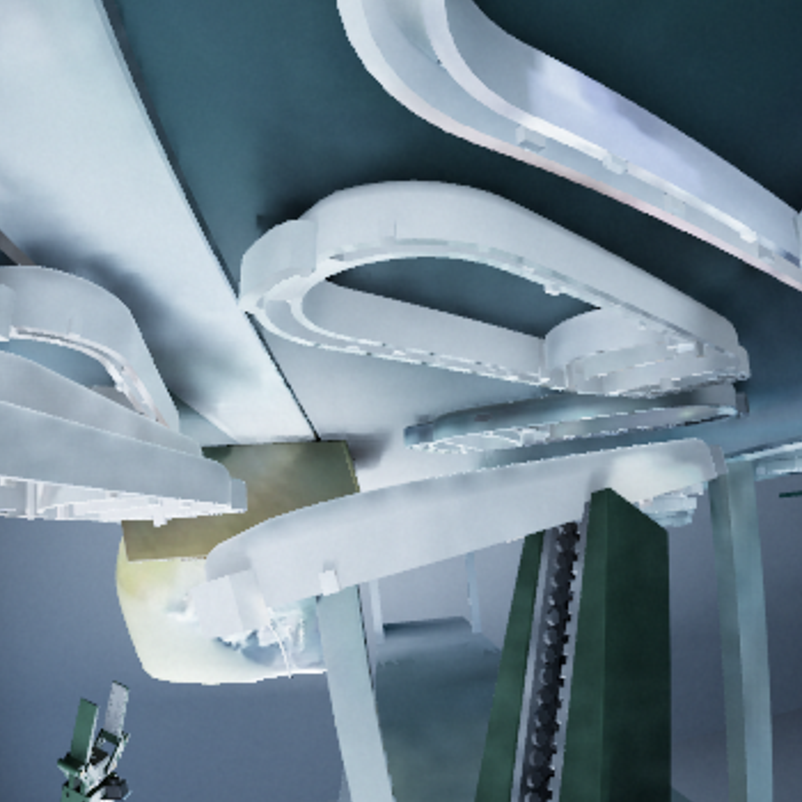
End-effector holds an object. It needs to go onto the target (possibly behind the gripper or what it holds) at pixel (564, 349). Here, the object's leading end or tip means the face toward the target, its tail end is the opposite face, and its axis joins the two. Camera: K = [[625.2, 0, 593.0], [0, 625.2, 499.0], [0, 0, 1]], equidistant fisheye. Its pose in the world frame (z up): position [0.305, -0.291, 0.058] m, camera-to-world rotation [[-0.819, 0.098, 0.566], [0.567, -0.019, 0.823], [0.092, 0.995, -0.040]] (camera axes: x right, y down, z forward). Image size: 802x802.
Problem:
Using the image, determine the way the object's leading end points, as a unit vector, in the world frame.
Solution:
[0.13, -0.13, -0.98]
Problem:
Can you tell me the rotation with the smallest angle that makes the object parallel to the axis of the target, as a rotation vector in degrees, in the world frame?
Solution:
[7, 7, 0]
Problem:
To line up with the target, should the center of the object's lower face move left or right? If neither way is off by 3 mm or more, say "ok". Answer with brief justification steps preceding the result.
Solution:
Leading end at (512, 480), target at (564, 349)
Gap along the axis ≈ 34.6 mm
Pushed straight on, it lands at (503, 350)
Its miss has a component of 61.2 px left
Scale that way ≈ 3.73 px/mm
Offset = 61.2 / 3.73 = 16.4 mm
So: right
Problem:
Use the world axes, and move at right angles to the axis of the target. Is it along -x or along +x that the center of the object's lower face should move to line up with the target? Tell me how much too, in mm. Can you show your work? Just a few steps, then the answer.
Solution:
Move right ≈ 16.4 mm, along [-0.78, 0.63, 0.00]
Move farther from the camera ≈ 3.8 mm, along [0.63, 0.78, 0.00]
x: 16.4 × -0.78 + 3.8 × 0.63 = -10.4 mm
So: -x, 10.4 mm
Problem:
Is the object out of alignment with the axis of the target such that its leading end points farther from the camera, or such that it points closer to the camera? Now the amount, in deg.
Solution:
closer, 1 deg
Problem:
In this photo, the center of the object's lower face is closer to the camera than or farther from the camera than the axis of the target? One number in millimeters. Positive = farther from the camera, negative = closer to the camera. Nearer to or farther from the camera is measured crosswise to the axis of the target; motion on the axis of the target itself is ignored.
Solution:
-3.8
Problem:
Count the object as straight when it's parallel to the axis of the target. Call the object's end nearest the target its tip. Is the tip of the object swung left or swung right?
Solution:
It's swung left.
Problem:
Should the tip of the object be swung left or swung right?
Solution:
It should be swung right.
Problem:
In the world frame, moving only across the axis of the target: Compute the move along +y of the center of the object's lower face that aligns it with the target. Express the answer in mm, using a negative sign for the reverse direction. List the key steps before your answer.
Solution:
Move right ≈ 16.4 mm, along [-0.78, 0.63, 0.00]
Move farther from the camera ≈ 3.8 mm, along [0.63, 0.78, 0.00]
y: 16.4 × 0.63 + 3.8 × 0.78 = 13.3 mm
So: 13.3
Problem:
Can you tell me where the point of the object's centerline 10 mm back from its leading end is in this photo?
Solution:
(523, 517)
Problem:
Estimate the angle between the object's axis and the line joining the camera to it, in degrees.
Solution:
86 deg
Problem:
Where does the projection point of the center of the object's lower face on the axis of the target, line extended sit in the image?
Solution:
(575, 475)
